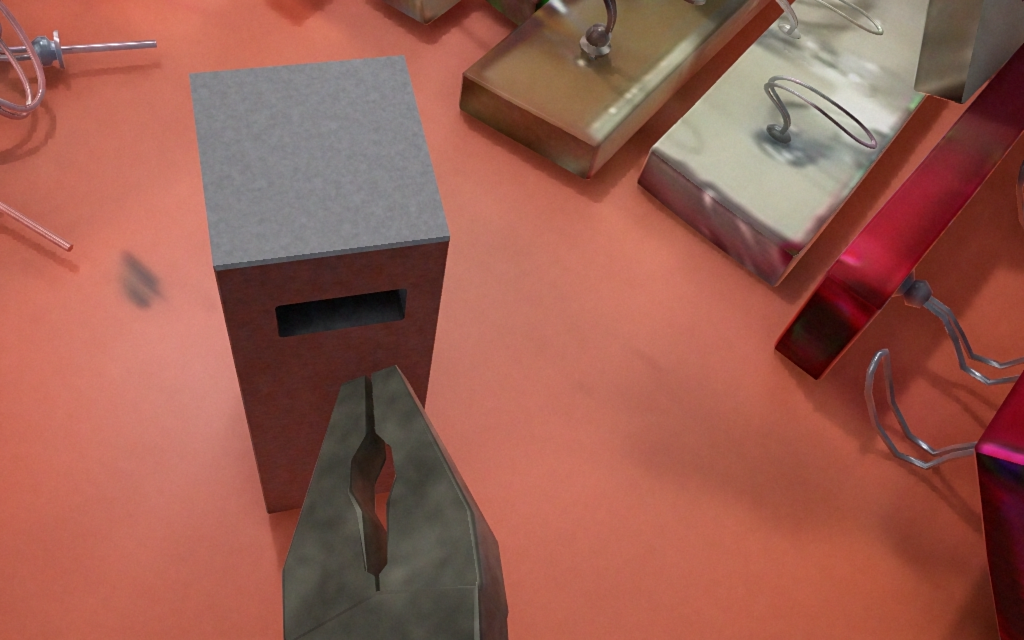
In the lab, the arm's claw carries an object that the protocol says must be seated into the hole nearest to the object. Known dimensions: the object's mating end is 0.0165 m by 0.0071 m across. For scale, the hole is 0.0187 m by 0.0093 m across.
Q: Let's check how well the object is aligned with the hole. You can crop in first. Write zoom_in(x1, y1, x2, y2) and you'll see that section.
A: zoom_in(10, 110, 540, 640)
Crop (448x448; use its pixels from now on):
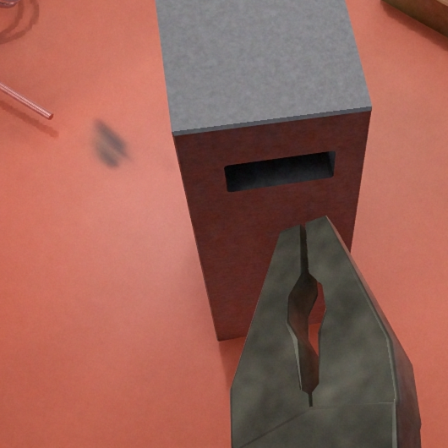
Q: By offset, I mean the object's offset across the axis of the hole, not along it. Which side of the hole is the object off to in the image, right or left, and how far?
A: Right, 2.7 mm
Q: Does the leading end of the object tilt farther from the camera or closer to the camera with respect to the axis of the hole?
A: Farther
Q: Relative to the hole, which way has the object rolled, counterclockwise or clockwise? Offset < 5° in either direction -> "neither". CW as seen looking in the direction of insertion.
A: Counterclockwise
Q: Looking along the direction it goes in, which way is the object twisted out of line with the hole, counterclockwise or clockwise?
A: It's twisted 24° counterclockwise out of line.
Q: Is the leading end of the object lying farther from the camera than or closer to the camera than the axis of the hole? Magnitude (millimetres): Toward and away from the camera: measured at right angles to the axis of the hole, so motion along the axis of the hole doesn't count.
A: Closer, 1.6 mm
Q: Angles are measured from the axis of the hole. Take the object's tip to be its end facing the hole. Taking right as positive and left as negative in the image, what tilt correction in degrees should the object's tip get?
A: -5°
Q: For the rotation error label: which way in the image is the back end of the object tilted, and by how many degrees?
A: Left, 5°
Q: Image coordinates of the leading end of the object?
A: (308, 229)
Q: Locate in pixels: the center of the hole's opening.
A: (280, 171)
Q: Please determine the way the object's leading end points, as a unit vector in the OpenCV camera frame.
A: [-0.16, -0.76, 0.63]
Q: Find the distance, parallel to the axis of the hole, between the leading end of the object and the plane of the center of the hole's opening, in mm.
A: 12.5 mm
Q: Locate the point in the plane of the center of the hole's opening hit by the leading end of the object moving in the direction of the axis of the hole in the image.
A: (295, 164)
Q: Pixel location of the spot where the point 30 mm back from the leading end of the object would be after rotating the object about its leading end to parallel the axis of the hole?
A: (344, 408)
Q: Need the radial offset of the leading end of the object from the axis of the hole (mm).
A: 3.1 mm
